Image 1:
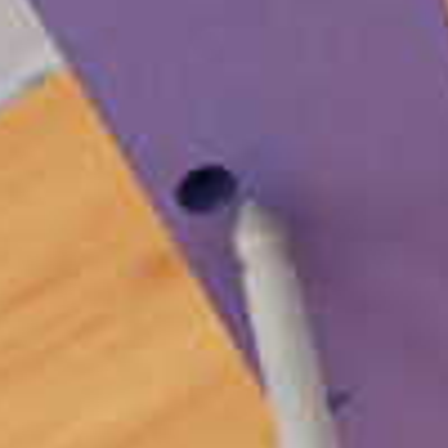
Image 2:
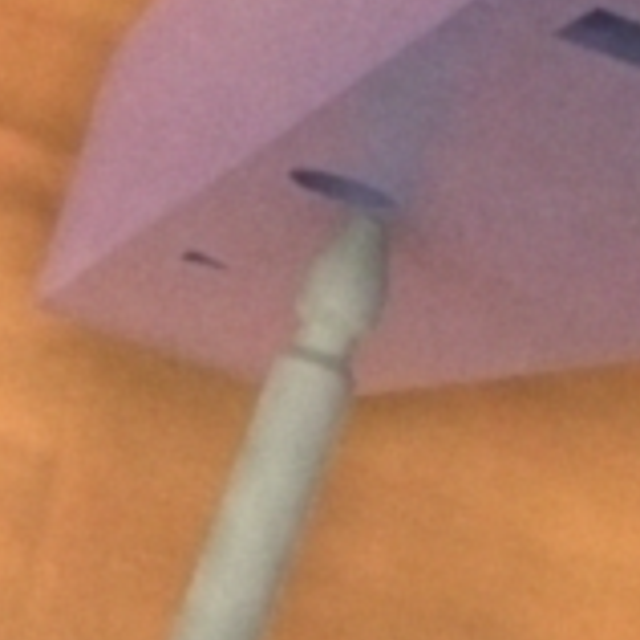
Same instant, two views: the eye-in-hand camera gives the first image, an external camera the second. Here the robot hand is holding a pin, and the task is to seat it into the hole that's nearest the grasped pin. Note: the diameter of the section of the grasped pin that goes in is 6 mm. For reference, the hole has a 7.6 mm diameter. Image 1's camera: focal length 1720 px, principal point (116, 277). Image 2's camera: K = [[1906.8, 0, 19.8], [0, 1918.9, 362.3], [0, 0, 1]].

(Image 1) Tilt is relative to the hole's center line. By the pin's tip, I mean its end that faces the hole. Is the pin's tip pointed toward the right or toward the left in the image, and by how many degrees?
Toward the right, 3°

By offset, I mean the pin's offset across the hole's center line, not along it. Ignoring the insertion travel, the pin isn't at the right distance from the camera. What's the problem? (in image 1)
It's too far from the camera.

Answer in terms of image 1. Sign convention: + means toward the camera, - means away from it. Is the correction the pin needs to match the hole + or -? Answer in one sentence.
The correction is +.

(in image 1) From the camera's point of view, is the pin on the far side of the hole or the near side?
The far side

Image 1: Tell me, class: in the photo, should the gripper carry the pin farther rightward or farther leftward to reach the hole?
It should carry it farther leftward.

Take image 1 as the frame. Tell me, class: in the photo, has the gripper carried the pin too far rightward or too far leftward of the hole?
It has carried it too far rightward.
